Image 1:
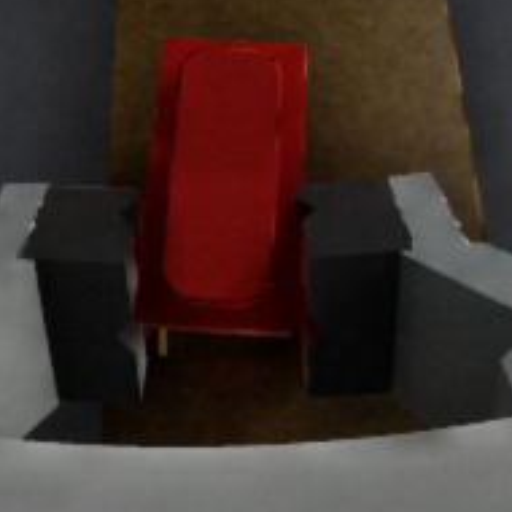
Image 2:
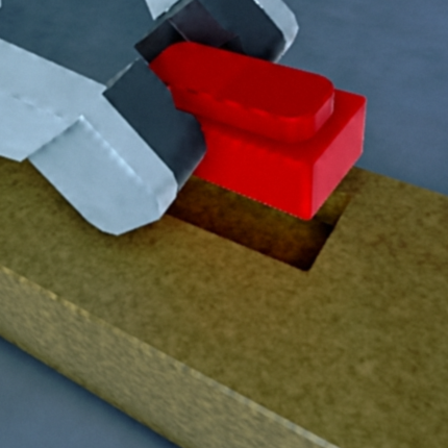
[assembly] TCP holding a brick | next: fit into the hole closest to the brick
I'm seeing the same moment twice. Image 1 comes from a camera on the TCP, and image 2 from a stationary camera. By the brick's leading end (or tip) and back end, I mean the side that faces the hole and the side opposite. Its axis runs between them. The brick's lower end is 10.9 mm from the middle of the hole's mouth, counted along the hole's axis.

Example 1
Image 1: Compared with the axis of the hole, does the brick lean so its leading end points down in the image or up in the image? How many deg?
up, 4°
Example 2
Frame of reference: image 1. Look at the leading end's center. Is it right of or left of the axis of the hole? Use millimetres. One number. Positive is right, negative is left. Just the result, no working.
0.1
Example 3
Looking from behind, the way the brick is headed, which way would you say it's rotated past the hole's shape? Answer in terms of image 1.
Clockwise.
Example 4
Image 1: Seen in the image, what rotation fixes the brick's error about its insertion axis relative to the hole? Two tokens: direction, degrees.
anticlockwise 5
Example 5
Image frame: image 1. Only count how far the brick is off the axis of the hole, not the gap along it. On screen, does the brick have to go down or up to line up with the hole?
Down
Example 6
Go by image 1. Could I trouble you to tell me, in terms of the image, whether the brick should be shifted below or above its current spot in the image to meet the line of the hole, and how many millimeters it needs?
Below, 0.9 mm
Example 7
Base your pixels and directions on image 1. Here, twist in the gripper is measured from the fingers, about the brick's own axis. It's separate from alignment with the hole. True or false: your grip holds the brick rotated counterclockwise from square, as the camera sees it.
False
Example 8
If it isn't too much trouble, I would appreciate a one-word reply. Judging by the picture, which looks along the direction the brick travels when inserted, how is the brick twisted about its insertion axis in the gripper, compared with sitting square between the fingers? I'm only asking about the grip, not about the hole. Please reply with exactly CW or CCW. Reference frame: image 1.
CW
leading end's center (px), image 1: (227, 197)
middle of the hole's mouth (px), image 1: (229, 227)
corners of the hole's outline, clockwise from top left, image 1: (160, 109), (293, 105), (308, 352), (158, 355)
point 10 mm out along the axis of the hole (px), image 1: (226, 207)
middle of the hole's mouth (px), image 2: (231, 195)
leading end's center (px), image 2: (237, 150)
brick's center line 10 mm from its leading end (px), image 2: (234, 99)
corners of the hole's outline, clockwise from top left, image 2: (170, 134), (352, 196), (307, 272), (119, 194)
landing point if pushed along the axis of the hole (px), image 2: (236, 197)
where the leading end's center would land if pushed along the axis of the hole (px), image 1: (230, 220)
